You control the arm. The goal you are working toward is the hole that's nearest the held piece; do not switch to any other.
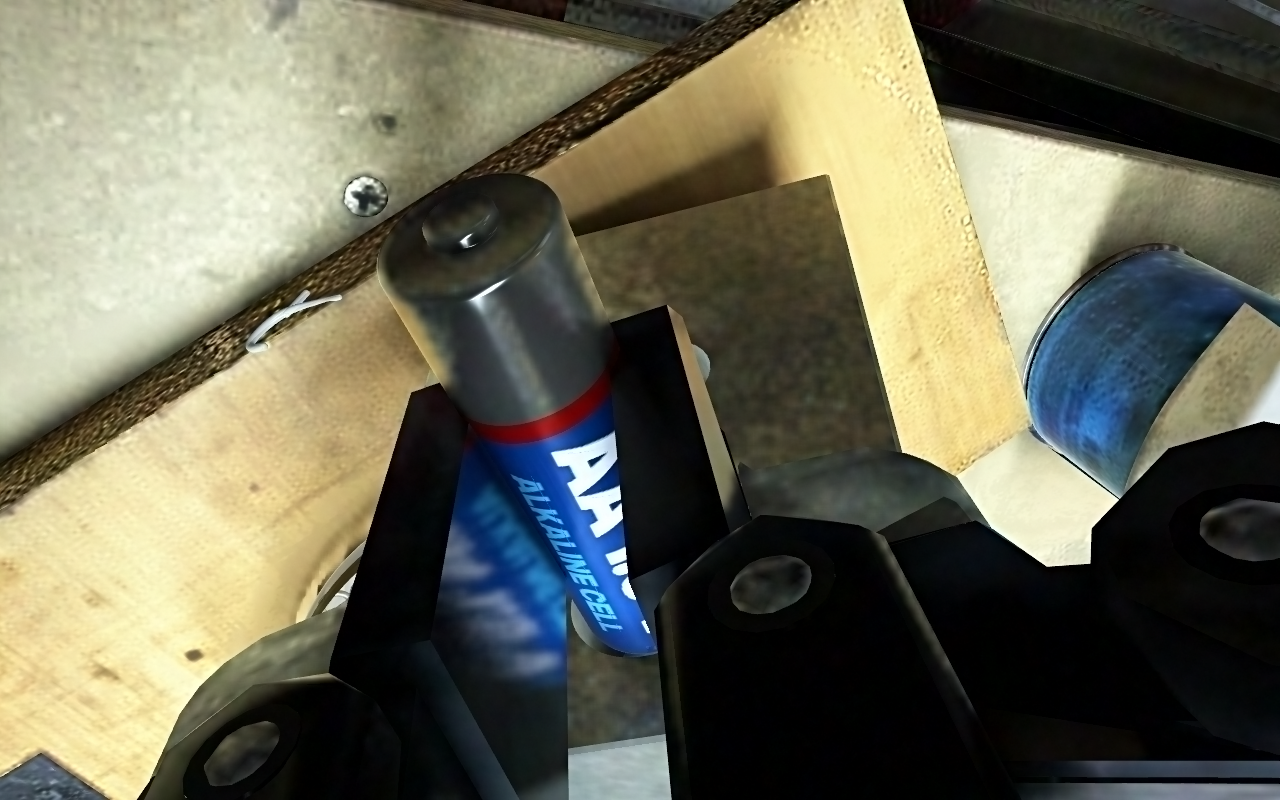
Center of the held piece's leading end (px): (650, 596)
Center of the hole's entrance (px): (644, 592)
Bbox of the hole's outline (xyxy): [571, 534, 720, 657]
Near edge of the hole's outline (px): (669, 648)
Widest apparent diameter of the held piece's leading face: 135 px
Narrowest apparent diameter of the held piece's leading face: 111 px
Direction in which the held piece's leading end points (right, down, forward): [0.27, 0.66, 0.70]
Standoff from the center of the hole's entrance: 8.3 mm
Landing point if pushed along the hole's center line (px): (671, 645)
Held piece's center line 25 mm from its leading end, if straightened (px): (572, 417)

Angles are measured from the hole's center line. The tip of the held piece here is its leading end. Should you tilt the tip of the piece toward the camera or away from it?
toward

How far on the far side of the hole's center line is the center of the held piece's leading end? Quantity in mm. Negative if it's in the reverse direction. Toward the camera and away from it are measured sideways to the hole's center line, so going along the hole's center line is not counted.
-8.7

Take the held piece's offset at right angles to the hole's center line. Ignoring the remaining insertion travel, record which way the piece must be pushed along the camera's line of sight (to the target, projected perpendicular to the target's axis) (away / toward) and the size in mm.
Away, 8.7 mm

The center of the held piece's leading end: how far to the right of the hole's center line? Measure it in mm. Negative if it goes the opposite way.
0.3

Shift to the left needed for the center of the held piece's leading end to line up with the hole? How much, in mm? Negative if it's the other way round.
0.3
